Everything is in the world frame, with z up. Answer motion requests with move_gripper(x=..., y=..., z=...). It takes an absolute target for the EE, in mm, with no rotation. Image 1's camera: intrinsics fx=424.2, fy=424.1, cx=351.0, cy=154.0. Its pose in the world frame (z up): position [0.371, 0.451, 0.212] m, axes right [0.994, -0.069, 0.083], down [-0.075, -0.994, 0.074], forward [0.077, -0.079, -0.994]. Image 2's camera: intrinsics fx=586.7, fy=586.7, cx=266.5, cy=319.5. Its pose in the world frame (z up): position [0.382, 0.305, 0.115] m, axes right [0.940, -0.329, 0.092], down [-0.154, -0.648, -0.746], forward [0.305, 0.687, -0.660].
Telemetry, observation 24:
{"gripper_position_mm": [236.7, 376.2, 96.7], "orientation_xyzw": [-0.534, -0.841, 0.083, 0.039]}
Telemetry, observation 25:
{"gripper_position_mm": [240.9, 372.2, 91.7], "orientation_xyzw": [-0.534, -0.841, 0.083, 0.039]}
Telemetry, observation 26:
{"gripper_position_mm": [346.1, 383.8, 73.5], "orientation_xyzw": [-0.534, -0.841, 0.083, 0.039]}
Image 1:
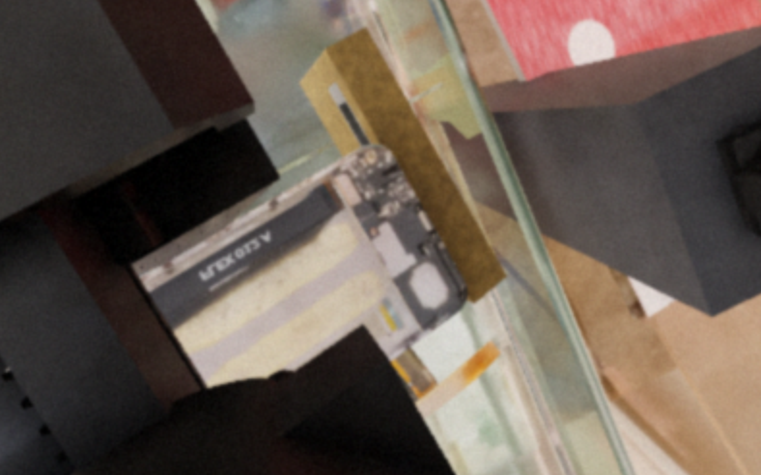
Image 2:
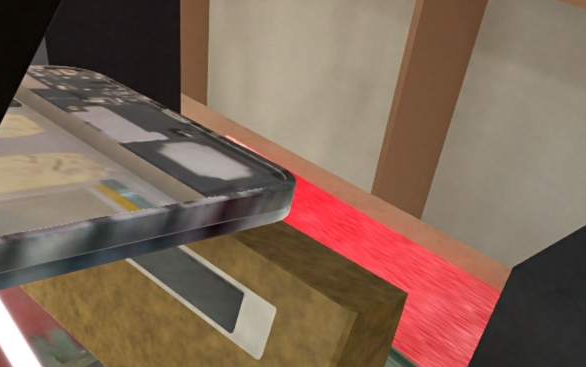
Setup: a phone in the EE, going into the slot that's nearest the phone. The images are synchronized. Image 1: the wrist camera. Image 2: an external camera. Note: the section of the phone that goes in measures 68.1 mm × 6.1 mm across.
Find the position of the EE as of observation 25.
[240.9, 372.2, 91.7]
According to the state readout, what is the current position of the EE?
[346.1, 383.8, 73.5]
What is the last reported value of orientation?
[-0.534, -0.841, 0.083, 0.039]
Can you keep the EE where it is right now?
move_gripper(x=346.1, y=383.8, z=73.5)
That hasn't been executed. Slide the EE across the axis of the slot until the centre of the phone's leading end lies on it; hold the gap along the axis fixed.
move_gripper(x=332.2, y=393.3, z=42.8)
